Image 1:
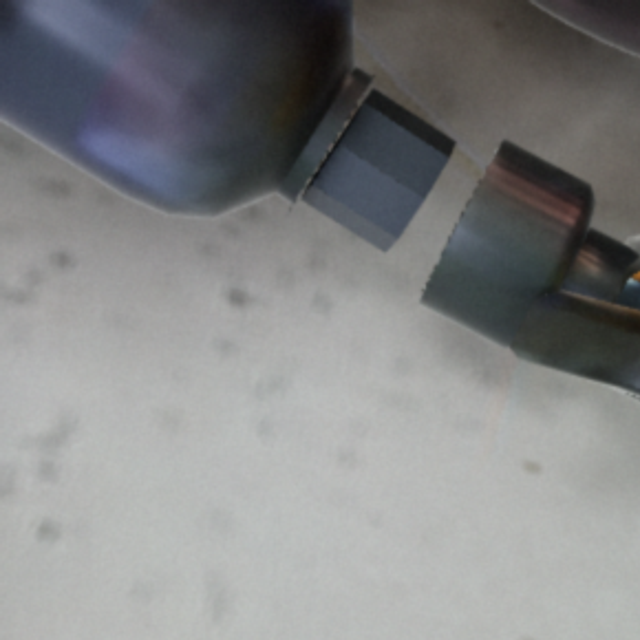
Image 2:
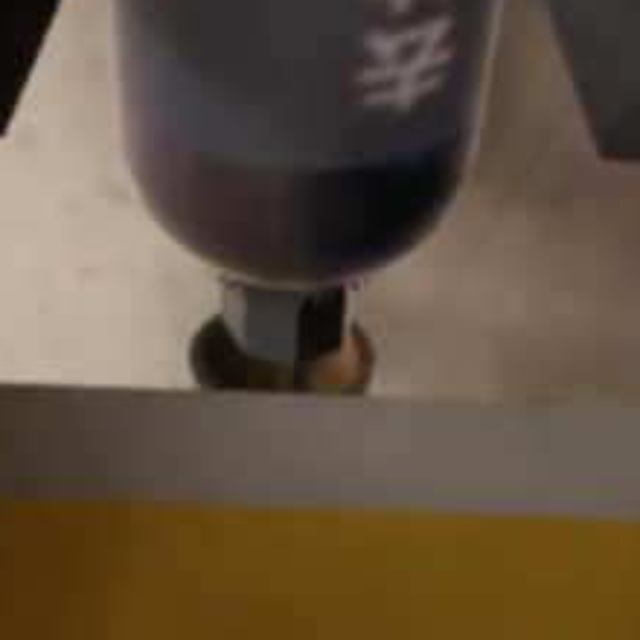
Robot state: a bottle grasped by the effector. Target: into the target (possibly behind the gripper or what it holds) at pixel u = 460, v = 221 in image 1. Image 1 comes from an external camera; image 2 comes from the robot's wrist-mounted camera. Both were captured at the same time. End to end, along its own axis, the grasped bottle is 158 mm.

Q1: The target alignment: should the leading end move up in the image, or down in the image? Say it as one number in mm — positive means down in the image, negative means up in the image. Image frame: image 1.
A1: 0

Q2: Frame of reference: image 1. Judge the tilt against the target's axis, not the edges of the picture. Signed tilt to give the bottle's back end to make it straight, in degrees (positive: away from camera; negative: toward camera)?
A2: +6°

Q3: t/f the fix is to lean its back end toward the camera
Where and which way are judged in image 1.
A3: false

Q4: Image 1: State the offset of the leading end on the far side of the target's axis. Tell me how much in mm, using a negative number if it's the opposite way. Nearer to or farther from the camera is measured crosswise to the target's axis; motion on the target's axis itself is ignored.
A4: 1

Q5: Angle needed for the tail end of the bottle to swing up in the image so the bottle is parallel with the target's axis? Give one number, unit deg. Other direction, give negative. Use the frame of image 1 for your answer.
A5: -5

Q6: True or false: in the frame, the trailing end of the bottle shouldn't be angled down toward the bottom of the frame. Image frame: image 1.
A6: False
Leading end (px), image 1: (421, 197)
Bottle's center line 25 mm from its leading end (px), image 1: (285, 111)
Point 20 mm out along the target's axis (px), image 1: (348, 162)
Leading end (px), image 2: (288, 316)
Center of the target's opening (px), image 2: (282, 353)
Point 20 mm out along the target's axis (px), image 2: (287, 248)
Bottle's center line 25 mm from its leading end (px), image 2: (294, 192)
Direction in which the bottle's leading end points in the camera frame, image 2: [-0.04, 0.82, 0.58]
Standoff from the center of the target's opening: 7 mm
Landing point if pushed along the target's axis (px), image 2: (286, 352)
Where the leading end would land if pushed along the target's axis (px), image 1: (461, 219)

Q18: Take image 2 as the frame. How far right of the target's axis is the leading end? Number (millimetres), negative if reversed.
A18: 1
